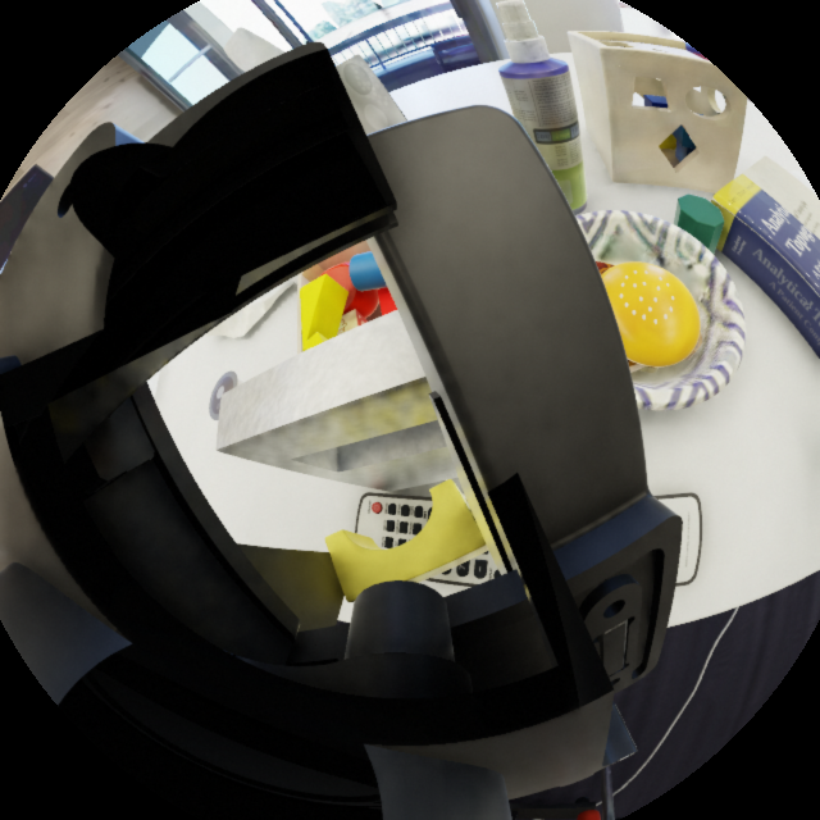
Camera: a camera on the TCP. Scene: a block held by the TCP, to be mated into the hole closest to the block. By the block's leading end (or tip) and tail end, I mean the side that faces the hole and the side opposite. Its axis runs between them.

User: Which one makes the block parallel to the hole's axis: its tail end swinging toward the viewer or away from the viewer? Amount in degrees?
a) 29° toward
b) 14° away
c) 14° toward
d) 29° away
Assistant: b
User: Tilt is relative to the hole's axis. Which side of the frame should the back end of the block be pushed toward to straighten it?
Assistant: Left
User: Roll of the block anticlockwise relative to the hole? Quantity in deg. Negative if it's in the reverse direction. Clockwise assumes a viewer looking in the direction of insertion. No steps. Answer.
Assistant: -8
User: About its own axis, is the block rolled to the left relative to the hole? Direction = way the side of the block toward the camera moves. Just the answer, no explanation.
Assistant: No
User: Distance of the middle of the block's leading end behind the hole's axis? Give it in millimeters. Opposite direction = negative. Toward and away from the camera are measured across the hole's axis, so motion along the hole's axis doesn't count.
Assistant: 24.1
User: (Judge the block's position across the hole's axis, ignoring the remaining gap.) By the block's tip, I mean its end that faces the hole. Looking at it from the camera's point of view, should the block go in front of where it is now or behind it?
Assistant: front
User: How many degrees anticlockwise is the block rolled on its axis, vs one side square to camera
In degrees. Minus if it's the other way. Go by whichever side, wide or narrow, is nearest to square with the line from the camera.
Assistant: 15
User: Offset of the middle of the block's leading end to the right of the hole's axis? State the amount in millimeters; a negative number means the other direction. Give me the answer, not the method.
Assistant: 4.8
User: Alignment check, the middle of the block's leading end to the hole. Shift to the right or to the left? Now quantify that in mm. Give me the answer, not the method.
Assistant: Left, 4.8 mm
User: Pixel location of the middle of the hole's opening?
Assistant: [377, 451]
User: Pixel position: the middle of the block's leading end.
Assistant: [396, 515]
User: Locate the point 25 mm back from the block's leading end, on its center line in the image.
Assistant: [418, 568]
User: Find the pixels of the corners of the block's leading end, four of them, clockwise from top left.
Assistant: [323, 536], [450, 475], [462, 493], [355, 544]
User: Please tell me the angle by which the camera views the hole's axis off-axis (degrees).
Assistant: 74°
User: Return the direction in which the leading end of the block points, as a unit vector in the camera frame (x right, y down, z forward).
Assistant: [-0.36, -0.75, 0.56]
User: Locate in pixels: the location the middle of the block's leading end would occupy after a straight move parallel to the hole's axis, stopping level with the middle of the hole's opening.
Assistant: [390, 465]
